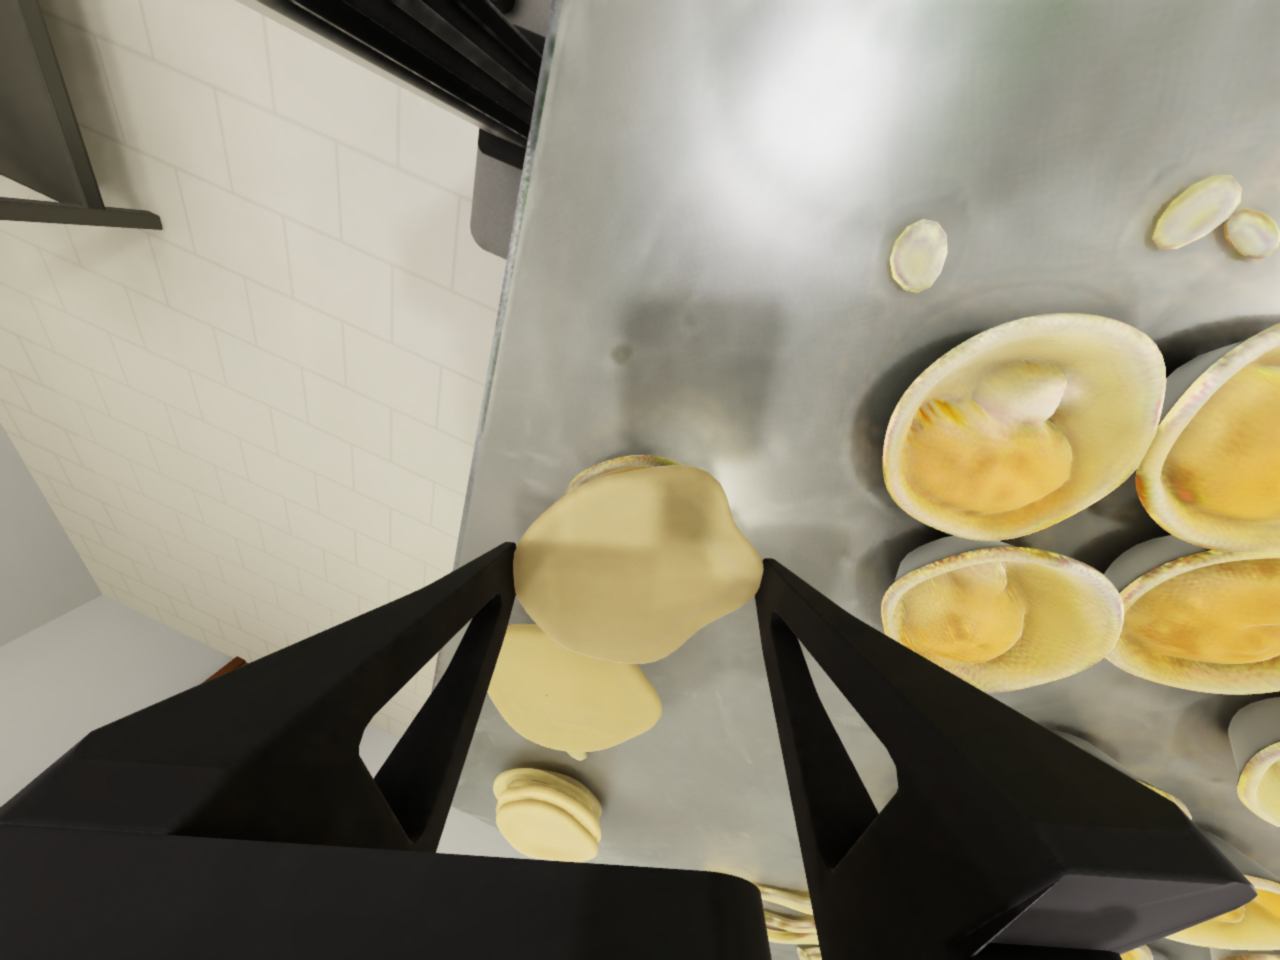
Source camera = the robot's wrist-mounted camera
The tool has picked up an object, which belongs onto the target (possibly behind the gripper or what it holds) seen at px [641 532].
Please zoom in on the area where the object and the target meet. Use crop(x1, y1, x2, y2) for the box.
crop(440, 380, 820, 760)
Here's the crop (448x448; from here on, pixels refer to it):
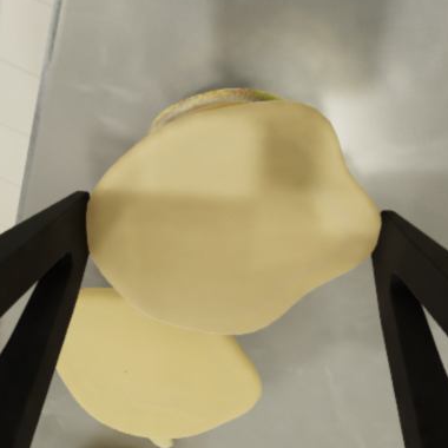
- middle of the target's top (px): [238, 179]
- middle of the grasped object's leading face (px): [240, 210]
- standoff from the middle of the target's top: 0.0094 m
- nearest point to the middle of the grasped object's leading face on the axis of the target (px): [229, 201]
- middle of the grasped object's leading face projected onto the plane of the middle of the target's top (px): [248, 187]

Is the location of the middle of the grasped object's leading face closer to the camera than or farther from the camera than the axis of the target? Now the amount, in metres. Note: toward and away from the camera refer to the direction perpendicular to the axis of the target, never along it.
farther, 0.0013 m

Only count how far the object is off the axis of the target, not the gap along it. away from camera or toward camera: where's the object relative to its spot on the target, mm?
away from camera, 1.3 mm

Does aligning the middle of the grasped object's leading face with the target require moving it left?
yes

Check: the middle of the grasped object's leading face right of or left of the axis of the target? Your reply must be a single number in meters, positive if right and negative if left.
0.0033
